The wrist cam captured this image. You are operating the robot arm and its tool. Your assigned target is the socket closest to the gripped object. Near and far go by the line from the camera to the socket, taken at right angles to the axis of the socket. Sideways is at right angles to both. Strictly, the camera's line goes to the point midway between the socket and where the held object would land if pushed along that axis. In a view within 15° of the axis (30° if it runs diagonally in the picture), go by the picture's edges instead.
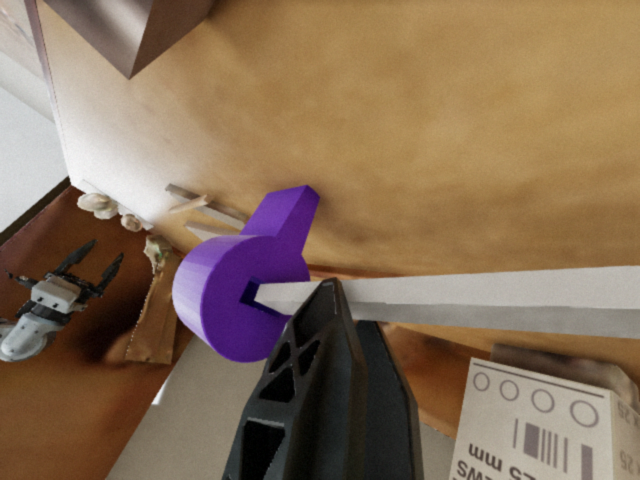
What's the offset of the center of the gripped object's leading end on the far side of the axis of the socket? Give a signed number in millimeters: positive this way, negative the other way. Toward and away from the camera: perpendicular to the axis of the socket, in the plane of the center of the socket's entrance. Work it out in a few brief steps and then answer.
Leading end at (272, 299), socket at (266, 297)
Gap along the axis ≈ 5.1 mm
Pushed straight in, it lands at (266, 297)
Its miss has a component of 0.5 px to the far side
Scale that way ≈ 1.69 px/mm
Offset = 0.5 / 1.69 = 0.3 mm
So: +0.3
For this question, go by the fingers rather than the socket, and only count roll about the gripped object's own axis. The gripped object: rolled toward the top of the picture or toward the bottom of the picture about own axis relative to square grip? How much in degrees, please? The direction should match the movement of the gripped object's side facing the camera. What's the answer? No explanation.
7° down
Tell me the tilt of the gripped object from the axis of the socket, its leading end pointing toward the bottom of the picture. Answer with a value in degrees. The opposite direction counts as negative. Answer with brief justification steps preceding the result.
Leading end at (272, 299)
50 mm back along its center line: (364, 301)
If it were straight, that would be at (358, 329)
The difference has a component of 28.5 px toward the top of the picture
At about 3.04 px/mm, that's 28.5 / 3.04 = 9.4 mm
Its tail end leans asin(9.4 / 50) = 11° that way, so its leading end points toward the bottom of the picture
So: +11
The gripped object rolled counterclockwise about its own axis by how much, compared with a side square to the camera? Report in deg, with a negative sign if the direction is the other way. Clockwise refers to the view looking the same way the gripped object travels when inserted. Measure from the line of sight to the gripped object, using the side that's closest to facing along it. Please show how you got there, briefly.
Across its leading end, its midline runs from (269, 307) to (275, 292)
Square to the camera, that would run from (271, 308) to (273, 291)
So it's rolled about 19° clockwise
So: -19
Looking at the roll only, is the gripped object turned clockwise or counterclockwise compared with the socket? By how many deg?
1° clockwise
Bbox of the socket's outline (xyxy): [238, 275, 289, 318]
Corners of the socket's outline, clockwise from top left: (251, 275), (289, 294), (279, 318), (238, 301)
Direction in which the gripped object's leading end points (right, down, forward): [-0.76, 0.14, 0.63]
